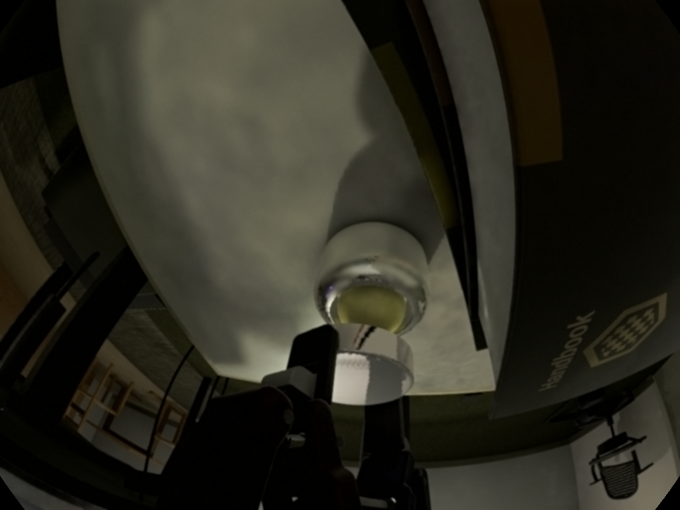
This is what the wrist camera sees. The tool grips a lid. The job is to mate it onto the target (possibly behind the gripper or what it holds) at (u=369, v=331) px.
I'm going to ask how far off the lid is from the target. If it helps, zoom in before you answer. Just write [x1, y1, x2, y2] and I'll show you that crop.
[260, 250, 460, 450]
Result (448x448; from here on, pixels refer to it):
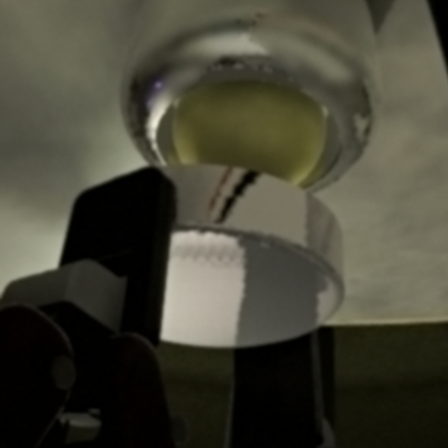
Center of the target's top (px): (245, 182)
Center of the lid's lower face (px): (208, 243)
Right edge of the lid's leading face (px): (340, 251)
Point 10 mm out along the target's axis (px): (243, 214)
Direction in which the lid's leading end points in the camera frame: [0.12, -0.62, 0.78]
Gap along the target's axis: 19.1 mm
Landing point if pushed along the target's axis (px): (215, 180)
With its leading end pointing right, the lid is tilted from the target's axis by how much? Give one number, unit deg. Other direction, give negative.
-0.4
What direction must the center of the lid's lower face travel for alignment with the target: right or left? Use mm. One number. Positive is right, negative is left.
+7.8
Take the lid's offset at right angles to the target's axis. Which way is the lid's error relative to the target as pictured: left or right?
Left
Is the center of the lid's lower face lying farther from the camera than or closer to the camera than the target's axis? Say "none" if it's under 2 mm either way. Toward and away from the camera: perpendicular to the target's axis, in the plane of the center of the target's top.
none
